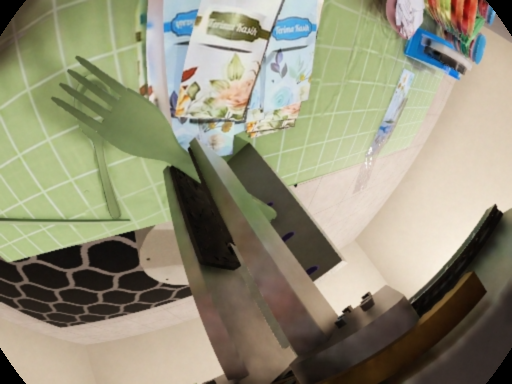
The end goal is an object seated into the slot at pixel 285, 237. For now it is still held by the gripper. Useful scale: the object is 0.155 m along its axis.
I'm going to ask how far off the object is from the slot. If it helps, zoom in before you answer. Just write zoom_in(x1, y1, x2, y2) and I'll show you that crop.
zoom_in(240, 170, 340, 270)
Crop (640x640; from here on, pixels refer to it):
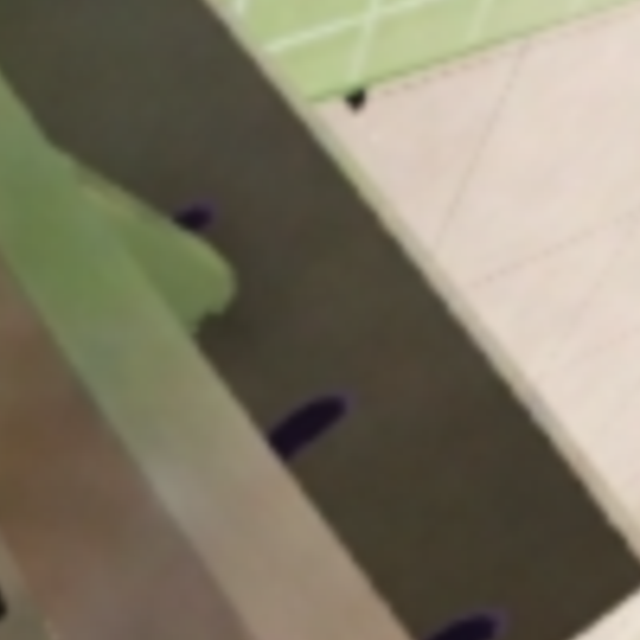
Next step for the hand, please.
Swing the object's back end 3° toward the camera, pivoting on its leading end. Move the object 8 mm down in the image and 10 mm toward the camera. Then push it straight in.
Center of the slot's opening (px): x=292, y=434
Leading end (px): x=205, y=315
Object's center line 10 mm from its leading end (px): x=166, y=290
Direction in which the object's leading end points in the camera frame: [0.51, 0.39, 0.77]
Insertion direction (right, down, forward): [0.48, 0.35, 0.80]
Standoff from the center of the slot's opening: 19 mm
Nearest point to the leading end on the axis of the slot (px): x=236, y=409
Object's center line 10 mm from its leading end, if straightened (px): x=168, y=294
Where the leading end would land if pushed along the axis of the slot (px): x=262, y=348
